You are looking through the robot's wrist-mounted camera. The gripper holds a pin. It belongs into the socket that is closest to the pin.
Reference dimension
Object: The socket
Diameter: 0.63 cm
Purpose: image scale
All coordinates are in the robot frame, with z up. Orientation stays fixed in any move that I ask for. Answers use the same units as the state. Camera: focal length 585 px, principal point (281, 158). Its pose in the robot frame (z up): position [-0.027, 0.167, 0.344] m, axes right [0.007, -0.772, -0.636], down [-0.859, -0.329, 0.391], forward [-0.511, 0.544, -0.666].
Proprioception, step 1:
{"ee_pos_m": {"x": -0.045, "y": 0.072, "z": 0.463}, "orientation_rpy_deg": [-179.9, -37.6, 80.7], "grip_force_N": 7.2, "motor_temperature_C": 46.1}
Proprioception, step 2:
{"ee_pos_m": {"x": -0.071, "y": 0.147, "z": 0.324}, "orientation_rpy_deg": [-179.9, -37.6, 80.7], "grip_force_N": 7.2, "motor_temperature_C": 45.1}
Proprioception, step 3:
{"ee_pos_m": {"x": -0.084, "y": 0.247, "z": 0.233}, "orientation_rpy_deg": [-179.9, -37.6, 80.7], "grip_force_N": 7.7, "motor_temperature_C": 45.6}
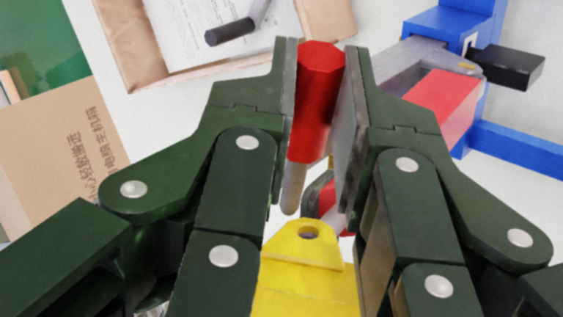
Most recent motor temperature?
45.6 C
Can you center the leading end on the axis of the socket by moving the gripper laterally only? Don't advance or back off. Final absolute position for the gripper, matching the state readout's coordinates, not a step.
{"x": -0.084, "y": 0.238, "z": 0.235}
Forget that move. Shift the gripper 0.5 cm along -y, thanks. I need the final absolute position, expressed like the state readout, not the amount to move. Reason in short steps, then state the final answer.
Now at {"x": -0.084, "y": 0.247, "z": 0.233}
Move by {"x": 0.000, "y": -0.005, "z": 0.000}
x: -0.084 + 0.000 = -0.084
y: 0.247 - 0.005 = 0.242
z: 0.233 + 0.000 = 0.233
So: {"x": -0.084, "y": 0.242, "z": 0.233}
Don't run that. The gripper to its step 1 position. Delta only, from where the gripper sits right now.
{"x": 0.039, "y": -0.175, "z": 0.230}
